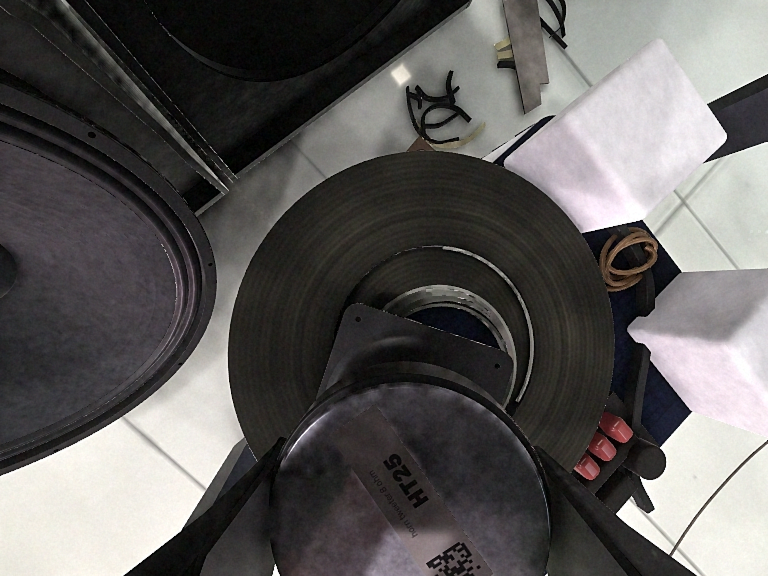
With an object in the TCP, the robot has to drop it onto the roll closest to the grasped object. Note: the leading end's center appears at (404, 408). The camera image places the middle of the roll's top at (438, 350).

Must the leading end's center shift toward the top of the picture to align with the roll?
Yes

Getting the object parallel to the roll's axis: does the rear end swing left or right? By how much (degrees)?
12° right

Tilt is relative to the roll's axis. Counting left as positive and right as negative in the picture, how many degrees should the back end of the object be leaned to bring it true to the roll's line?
-12°

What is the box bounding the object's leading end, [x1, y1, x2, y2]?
[296, 299, 515, 518]

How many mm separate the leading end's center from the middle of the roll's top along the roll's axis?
14 mm

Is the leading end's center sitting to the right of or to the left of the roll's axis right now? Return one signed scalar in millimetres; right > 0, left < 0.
-23

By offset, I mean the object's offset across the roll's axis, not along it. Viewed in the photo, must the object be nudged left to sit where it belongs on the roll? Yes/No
No

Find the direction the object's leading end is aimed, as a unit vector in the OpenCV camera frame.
[0.05, -0.01, 1.00]

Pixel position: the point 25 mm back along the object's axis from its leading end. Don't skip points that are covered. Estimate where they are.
(404, 428)

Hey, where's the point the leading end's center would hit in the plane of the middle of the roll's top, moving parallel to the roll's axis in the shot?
(398, 399)
